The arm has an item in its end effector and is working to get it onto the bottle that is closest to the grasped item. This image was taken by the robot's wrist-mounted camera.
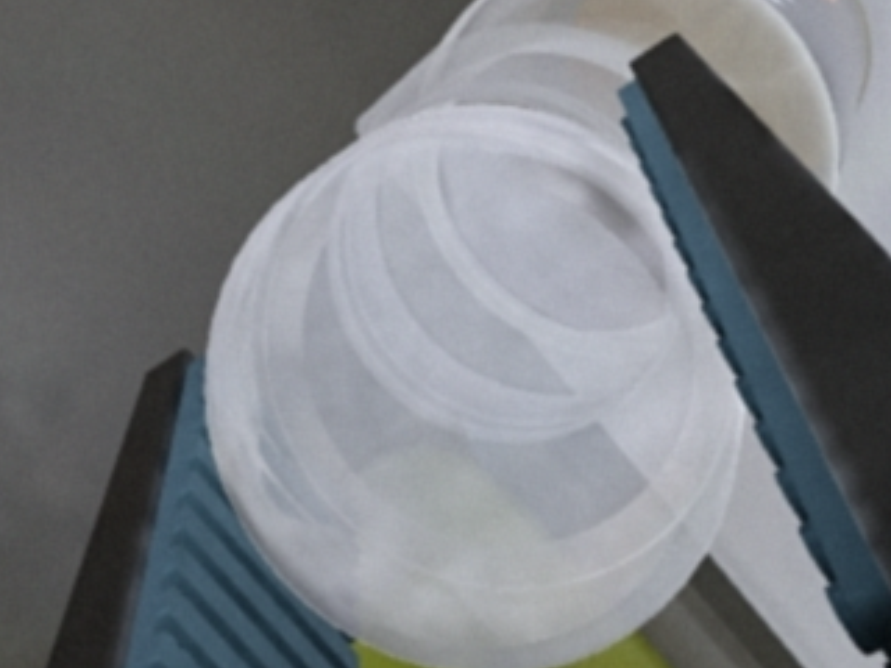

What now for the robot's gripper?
Swing the item's tail end 8° left and 7° down in the image, pivoting on its leading end. Move the item 2.3 mm left and 4.5 mm up in the image. Then guide it straight on.
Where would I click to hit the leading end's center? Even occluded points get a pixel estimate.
(490, 347)
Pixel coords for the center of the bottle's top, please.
(496, 263)
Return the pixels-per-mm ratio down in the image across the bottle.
10.4
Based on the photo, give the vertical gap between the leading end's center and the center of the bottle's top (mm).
10.0
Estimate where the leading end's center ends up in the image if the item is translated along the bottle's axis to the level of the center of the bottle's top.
(520, 313)
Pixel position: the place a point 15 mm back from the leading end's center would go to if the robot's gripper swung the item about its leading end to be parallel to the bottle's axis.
(436, 407)
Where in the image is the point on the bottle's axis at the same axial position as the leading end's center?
(465, 293)
